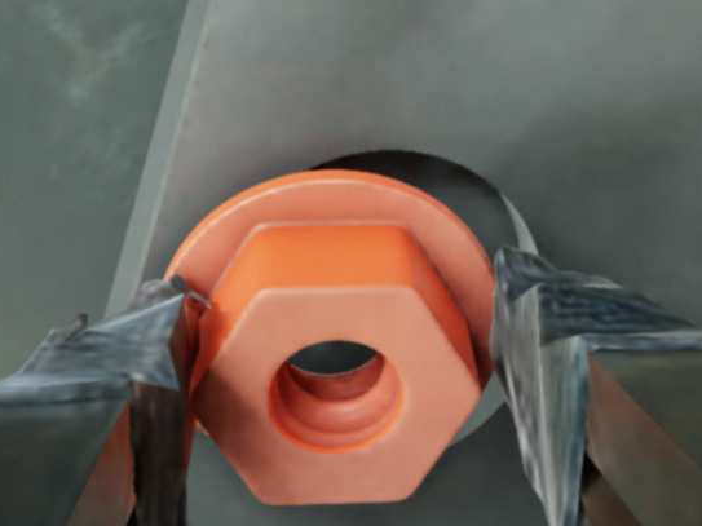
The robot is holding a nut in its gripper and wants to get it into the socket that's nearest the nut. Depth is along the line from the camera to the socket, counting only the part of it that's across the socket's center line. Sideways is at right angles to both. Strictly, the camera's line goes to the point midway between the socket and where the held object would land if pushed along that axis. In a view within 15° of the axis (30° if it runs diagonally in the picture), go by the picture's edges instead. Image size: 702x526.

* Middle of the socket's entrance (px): (378, 315)
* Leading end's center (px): (329, 320)
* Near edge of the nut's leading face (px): (256, 182)
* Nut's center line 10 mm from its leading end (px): (334, 377)
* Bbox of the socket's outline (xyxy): [205, 150, 543, 469]
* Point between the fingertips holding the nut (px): (349, 297)
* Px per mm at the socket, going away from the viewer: 8.3
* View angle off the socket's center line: 27 degrees
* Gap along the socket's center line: 10 mm
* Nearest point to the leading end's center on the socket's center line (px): (401, 356)
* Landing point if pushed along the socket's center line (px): (311, 280)
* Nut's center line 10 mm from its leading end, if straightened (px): (349, 363)

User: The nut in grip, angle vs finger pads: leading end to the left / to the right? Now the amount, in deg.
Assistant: Right, 1 degree

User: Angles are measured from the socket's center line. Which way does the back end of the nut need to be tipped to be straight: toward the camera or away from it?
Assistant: The back end needs to be tipped toward the camera.

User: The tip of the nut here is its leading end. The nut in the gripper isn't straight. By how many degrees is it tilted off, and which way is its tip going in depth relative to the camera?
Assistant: 4°, tip toward the camera

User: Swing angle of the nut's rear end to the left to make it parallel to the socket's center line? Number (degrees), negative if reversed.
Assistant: -11

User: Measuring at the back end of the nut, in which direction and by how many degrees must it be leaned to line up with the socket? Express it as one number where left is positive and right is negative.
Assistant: -11°

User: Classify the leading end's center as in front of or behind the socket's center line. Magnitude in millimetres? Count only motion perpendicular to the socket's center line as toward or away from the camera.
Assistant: In front, 7 mm
